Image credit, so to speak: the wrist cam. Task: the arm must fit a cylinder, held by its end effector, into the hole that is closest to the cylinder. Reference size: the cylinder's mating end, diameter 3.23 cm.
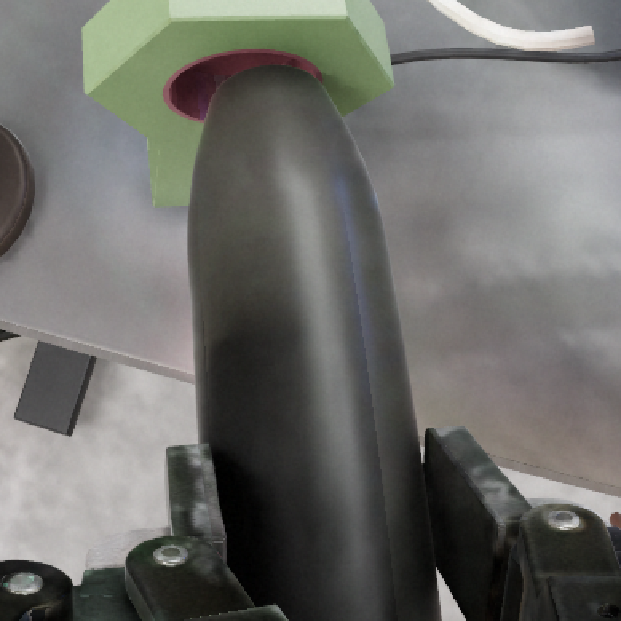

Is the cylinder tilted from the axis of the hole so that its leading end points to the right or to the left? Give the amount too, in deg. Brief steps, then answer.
Leading end at (267, 98)
50 mm back along its center line: (293, 309)
If it were straight, that would be at (290, 327)
The difference has a component of 4.2 px to the right
At about 5.18 px/mm, that's 4.2 / 5.18 = 0.8 mm
Its tail end leans asin(0.8 / 50) = 1° that way, so its leading end points to the left
=> 1° left

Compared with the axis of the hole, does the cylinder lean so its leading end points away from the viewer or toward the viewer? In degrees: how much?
11° away

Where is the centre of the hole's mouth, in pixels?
(243, 89)

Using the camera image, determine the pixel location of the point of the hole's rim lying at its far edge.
(247, 122)

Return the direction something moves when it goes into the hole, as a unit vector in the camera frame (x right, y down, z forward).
[-0.04, -0.96, 0.28]

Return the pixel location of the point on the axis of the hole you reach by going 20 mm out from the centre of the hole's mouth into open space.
(251, 174)

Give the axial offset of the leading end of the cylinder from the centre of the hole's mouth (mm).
4.0

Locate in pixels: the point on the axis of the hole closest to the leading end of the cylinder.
(244, 106)

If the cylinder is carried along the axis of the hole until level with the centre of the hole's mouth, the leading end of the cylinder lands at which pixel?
(265, 82)
